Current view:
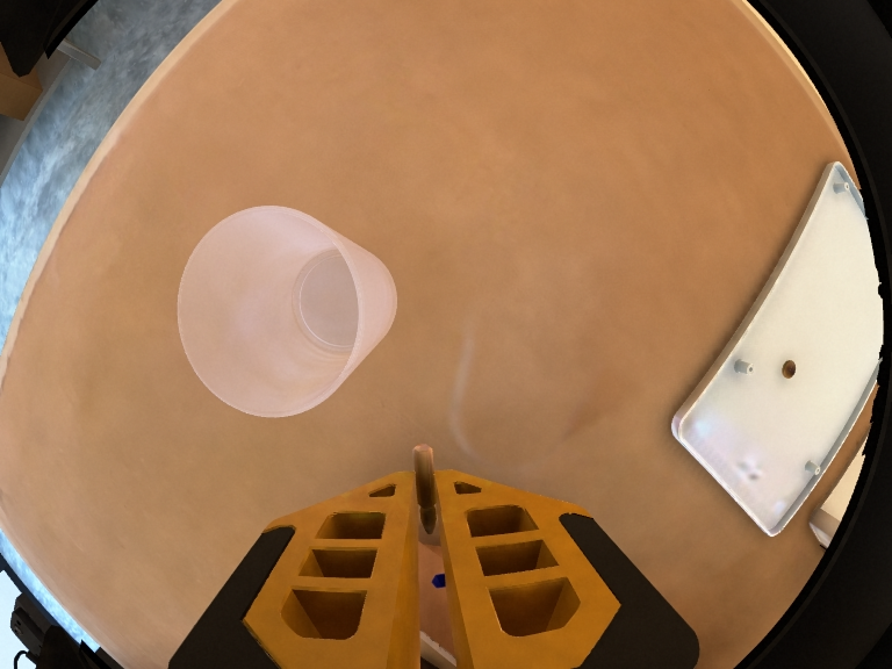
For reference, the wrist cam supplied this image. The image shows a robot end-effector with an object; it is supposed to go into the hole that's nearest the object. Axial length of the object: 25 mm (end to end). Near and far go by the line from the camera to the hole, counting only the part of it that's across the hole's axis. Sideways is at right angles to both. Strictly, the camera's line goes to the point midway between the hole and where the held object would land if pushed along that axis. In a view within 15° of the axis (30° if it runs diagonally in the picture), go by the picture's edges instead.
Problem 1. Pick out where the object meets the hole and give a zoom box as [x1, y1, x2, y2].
[320, 390, 550, 620]
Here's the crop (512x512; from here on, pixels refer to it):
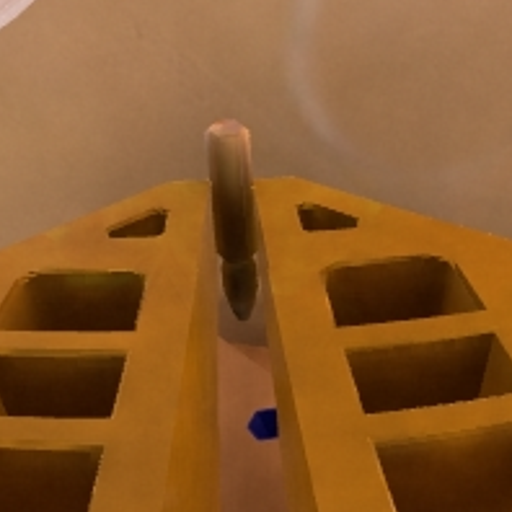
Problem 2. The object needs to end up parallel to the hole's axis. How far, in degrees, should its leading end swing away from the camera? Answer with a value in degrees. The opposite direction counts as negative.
11
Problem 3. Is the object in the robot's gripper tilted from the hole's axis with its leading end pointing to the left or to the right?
Left
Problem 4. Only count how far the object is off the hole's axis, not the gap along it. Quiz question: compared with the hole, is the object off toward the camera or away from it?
Toward it
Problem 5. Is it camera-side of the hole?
Yes.
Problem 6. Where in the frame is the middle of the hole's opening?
[267, 424]
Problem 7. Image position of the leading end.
[243, 316]
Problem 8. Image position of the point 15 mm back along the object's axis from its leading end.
[233, 210]
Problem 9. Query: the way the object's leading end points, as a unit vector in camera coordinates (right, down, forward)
[0.05, 0.97, 0.24]
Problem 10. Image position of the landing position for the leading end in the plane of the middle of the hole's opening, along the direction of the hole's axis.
[297, 437]
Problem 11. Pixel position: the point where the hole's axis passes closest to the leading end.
[207, 301]
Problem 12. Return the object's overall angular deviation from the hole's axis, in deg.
17
